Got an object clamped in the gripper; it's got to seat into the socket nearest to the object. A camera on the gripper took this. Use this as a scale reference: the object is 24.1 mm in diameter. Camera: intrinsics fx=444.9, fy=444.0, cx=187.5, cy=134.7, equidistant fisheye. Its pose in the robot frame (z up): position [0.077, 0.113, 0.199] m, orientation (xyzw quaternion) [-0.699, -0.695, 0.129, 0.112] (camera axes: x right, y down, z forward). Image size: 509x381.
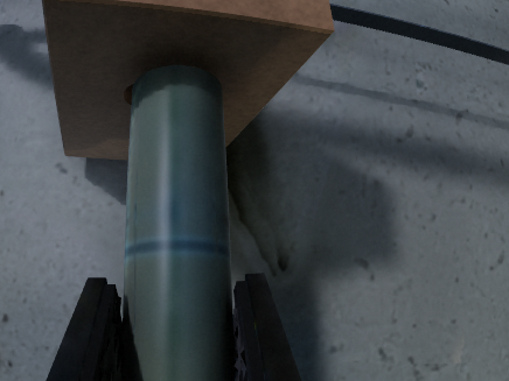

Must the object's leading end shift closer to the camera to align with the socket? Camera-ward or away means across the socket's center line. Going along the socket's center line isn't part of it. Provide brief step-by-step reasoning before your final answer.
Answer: Leading end at (177, 90), socket at (164, 97)
Gap along the axis ≈ 4.4 mm
Pushed straight in, it lands at (177, 76)
Its miss has a component of 21.2 px closer to the camera
Scale that way ≈ 1.51 px/mm
Offset = 21.2 / 1.51 = 14.0 mm
Final answer: No
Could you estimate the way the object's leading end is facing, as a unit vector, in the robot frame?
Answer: [-0.99, -0.01, -0.14]
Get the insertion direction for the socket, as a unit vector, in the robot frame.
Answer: [-1.00, 0.00, 0.00]
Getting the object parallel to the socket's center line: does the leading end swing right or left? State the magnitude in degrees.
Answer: 0°
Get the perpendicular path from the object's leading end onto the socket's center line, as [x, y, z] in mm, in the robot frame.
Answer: [0.0, -4.5, -13.8]
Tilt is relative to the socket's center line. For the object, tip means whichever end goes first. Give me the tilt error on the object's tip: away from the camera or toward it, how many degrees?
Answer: Away from the camera, 8°
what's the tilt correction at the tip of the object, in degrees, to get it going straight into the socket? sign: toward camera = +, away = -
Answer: +8°
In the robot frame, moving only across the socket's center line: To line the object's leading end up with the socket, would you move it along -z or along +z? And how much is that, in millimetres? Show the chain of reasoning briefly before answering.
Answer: Move right ≈ -3.5 mm, along [0.00, 1.00, -0.07]
Move farther from the camera ≈ 14.0 mm, along [0.00, -0.07, -1.00]
z: -3.5 × -0.07 + 14.0 × -1.0 = -13.8 mm
Final answer: -z, 13.8 mm
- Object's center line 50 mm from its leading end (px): (177, 278)
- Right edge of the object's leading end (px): (222, 91)
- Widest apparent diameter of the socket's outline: 83 px
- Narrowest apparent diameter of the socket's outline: 35 px
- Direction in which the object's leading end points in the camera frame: [-0.01, -0.89, 0.46]
